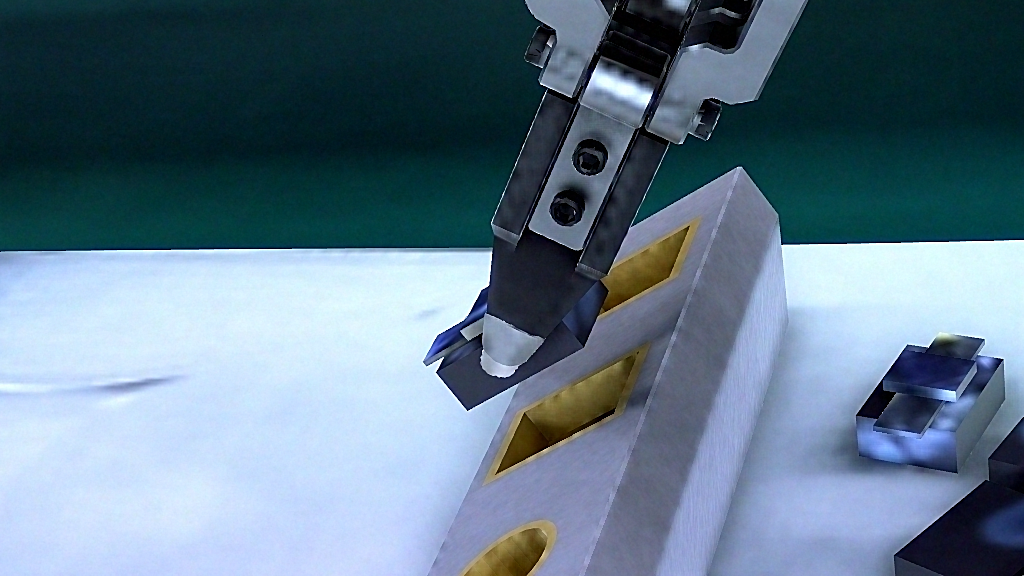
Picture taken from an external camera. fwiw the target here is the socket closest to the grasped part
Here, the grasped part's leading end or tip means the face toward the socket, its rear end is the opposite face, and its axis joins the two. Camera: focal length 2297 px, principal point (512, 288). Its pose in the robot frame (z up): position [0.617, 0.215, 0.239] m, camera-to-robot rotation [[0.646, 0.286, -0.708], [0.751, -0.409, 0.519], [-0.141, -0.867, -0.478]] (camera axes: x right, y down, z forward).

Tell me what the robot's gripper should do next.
Move the grasped part 3.0 mm left and 4.3 mm away from the camera. Then push it straight in.

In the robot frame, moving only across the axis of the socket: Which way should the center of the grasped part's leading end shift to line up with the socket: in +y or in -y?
-y

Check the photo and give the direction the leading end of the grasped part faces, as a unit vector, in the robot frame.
[0.42, 0.28, -0.86]

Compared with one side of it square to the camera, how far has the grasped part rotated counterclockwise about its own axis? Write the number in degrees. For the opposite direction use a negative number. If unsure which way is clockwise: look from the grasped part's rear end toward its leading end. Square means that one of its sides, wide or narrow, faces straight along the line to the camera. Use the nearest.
-31

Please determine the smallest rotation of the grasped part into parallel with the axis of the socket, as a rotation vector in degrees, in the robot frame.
[0, 0, 0]

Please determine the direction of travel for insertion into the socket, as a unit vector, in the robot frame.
[0.41, 0.29, -0.86]

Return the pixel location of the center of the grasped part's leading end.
(538, 350)

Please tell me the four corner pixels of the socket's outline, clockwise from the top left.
(524, 412), (639, 351), (613, 413), (495, 475)

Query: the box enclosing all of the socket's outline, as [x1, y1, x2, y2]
[495, 351, 639, 475]

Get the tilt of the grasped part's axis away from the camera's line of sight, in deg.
73°

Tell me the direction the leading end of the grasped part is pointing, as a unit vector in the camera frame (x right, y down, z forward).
[0.60, 0.75, 0.26]

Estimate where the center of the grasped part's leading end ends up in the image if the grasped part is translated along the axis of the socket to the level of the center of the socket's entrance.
(585, 408)
